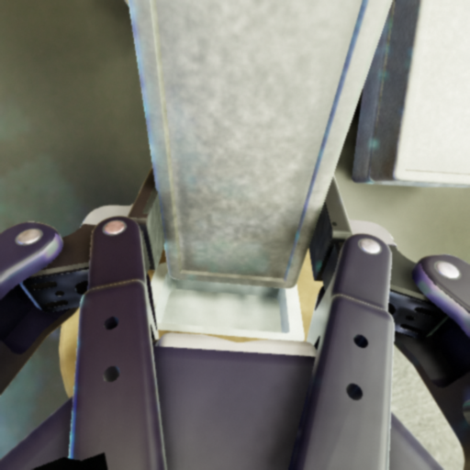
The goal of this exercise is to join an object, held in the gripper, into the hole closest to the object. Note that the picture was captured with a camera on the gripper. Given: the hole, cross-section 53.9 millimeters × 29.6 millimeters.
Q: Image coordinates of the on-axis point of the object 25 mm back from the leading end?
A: (237, 218)
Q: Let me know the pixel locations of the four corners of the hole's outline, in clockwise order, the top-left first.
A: (168, 267), (283, 276), (290, 333), (151, 322)
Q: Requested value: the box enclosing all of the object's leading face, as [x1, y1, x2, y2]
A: [170, 234, 293, 290]
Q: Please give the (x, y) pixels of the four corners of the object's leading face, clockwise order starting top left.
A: (182, 234), (288, 243), (293, 290), (170, 280)
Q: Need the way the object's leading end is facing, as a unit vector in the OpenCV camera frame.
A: [-0.06, 0.72, 0.69]
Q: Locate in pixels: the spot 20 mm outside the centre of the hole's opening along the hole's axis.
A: (225, 264)
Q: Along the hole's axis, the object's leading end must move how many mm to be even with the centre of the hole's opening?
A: 7.5 mm
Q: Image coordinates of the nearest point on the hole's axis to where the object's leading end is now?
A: (224, 285)
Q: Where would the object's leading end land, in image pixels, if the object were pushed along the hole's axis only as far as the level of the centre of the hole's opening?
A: (232, 272)
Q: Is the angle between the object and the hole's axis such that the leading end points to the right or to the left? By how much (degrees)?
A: Right, 0.1°
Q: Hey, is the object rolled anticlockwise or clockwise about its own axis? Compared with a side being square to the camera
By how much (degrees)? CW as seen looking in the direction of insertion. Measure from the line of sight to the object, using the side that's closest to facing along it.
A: Anticlockwise, 0.2°
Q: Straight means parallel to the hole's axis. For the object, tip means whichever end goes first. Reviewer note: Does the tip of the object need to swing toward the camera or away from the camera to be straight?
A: The tip needs to swing 3.9° toward the camera.
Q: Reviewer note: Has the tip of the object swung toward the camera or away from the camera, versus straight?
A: The tip has swung 3.9° away from the camera.
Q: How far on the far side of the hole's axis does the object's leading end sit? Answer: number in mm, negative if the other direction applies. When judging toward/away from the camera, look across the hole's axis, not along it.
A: 15.0
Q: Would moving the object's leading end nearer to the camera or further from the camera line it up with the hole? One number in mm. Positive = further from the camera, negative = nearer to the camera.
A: -15.0
